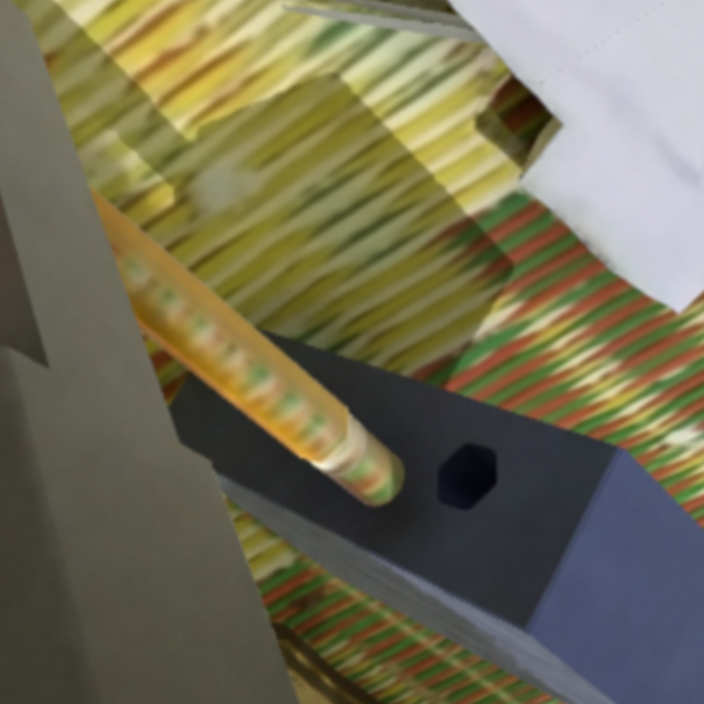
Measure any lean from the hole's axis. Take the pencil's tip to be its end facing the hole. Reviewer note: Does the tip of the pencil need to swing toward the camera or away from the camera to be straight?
The tip needs to swing 6° toward the camera.
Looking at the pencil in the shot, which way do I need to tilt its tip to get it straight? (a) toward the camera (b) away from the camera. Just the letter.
a
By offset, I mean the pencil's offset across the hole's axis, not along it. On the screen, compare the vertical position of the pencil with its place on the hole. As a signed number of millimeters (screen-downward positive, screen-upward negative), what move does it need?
-7.0 mm
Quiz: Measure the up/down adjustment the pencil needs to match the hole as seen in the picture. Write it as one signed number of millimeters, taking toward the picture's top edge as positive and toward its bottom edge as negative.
+7.0 mm
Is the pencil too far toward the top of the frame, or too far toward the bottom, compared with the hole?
Too far toward the bottom
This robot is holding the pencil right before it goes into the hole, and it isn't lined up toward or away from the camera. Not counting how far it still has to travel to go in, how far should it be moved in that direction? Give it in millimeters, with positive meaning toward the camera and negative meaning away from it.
+6.4 mm
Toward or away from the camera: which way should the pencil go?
Toward the camera
